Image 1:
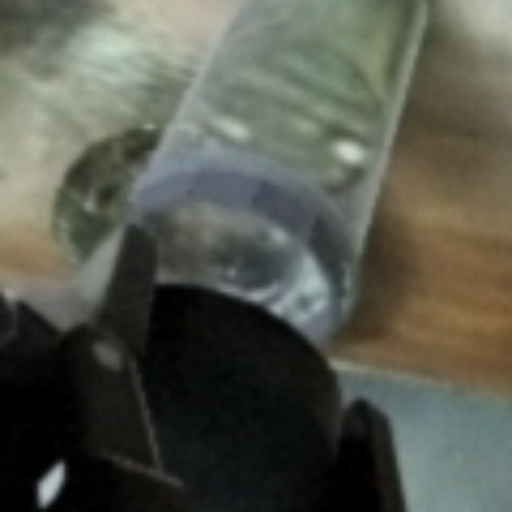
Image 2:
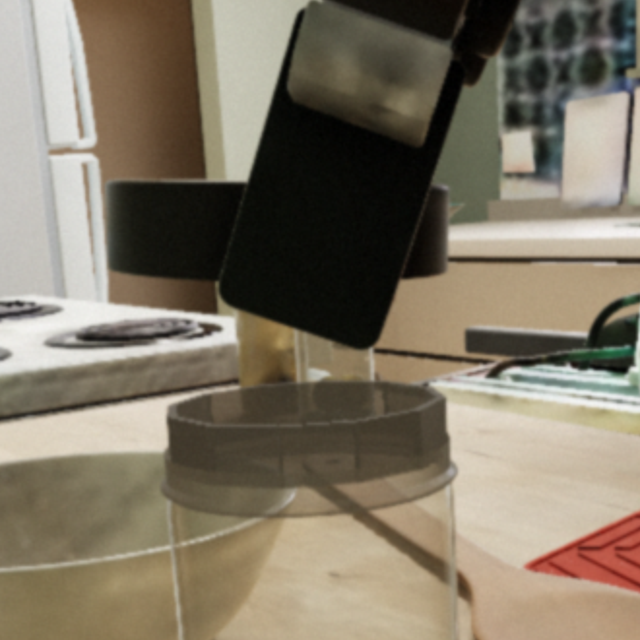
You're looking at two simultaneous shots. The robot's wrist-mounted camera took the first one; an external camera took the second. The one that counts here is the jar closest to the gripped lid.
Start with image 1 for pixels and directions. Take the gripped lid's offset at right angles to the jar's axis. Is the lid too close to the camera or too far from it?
Too far
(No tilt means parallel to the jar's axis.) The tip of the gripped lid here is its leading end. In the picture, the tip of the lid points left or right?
left
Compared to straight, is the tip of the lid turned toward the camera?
No
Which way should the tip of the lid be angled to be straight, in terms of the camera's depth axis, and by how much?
Toward the camera, 4°
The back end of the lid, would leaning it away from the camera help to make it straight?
Yes
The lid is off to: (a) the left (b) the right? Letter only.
b
